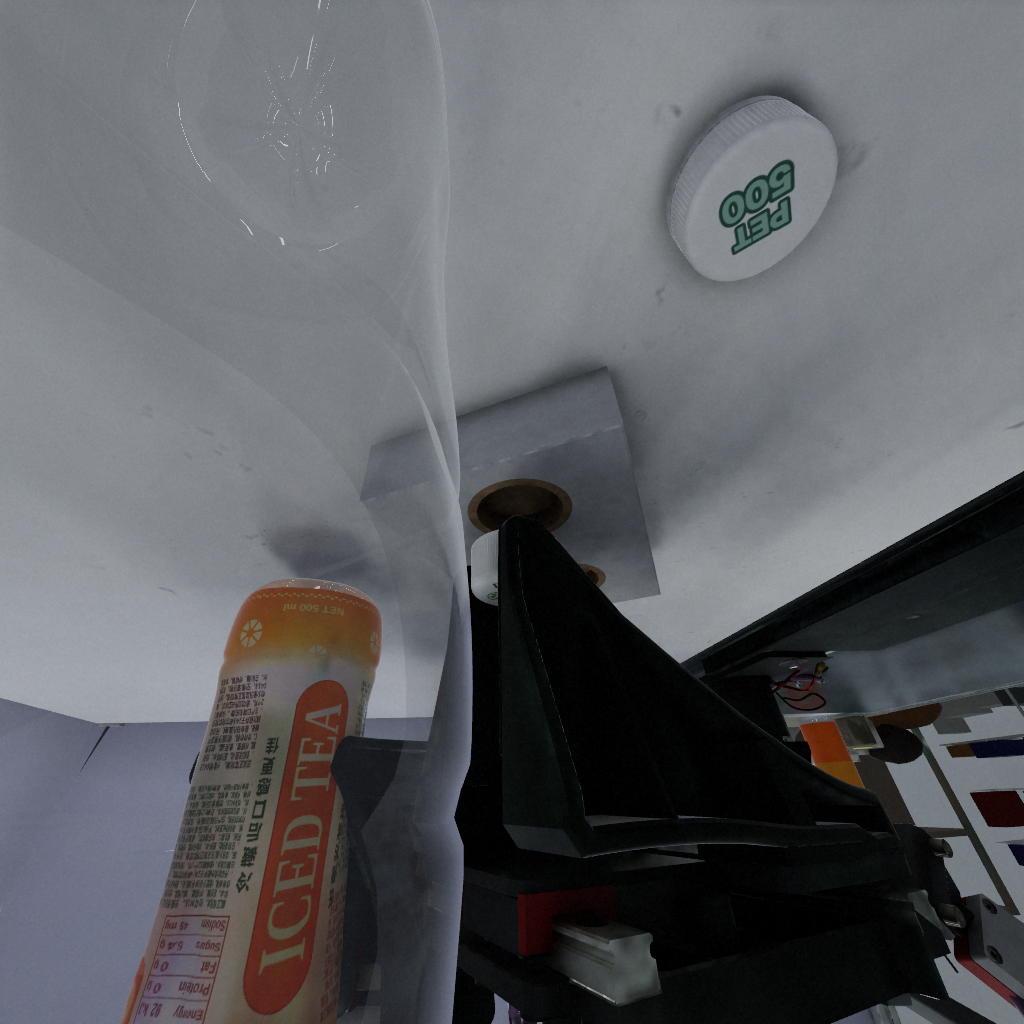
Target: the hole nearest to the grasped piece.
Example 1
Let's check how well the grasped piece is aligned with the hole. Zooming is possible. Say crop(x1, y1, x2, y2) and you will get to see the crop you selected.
crop(450, 440, 620, 610)
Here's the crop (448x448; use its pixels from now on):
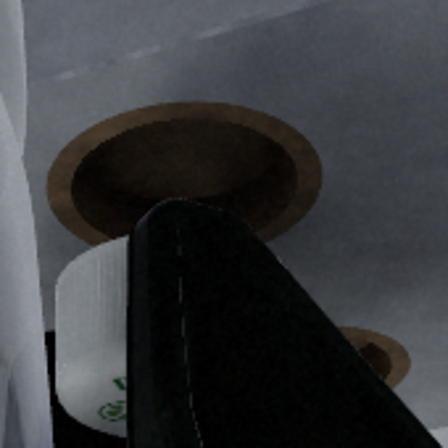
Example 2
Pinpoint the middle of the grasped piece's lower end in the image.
x=173, y=290
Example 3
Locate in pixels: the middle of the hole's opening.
x=184, y=190
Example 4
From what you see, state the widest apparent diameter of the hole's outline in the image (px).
227
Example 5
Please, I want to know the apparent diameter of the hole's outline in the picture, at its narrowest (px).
130
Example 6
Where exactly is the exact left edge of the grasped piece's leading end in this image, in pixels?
x=56, y=296
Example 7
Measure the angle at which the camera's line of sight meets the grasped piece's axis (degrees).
62
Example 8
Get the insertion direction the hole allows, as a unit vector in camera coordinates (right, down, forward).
[-0.04, -0.82, 0.58]
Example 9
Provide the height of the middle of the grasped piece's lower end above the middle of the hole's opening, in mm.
15.8
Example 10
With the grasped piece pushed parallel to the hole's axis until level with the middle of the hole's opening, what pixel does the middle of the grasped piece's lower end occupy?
x=167, y=191
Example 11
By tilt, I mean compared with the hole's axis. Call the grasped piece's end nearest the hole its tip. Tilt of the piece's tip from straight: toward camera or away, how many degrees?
Toward, 2°
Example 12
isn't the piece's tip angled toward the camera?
yes
